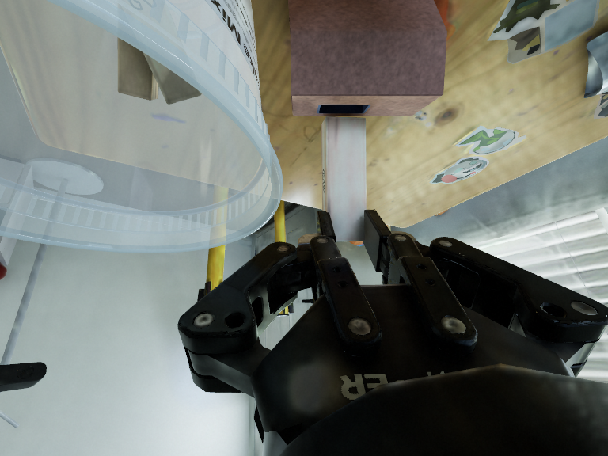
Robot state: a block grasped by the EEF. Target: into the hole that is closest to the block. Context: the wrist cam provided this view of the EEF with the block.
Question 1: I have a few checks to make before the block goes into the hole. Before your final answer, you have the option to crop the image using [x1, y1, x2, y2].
[200, 50, 430, 280]
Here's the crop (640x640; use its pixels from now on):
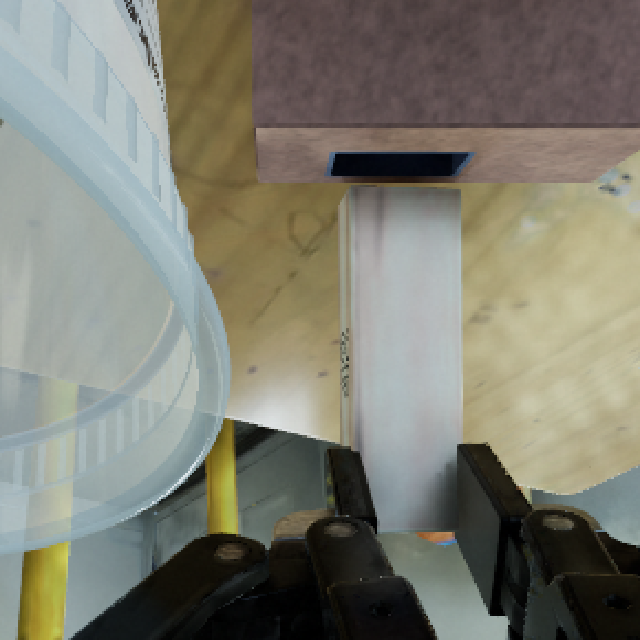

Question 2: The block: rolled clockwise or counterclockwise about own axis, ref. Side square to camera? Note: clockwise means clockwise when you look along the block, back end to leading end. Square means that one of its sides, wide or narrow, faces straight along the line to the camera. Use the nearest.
clockwise

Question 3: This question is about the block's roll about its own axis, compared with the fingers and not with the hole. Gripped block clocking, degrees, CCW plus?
-6.8°

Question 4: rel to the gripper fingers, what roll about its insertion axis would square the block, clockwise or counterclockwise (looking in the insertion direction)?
counterclockwise

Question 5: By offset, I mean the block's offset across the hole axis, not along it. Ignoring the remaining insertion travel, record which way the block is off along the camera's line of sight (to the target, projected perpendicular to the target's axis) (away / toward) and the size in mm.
Away, 12.0 mm

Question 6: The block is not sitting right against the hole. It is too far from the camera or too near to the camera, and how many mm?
Too far from the camera, by 12.0 mm.

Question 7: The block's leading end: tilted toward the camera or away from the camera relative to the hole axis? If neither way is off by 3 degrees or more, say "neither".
away
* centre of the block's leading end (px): (397, 197)
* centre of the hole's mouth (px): (397, 164)
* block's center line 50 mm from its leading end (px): (399, 421)
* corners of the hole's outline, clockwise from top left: (335, 152), (470, 152), (452, 175), (330, 175)
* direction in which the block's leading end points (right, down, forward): [-0.02, -1.00, -0.05]
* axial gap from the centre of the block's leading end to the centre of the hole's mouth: 3.4 mm
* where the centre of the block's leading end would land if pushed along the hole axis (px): (397, 180)
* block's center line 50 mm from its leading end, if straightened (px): (394, 421)
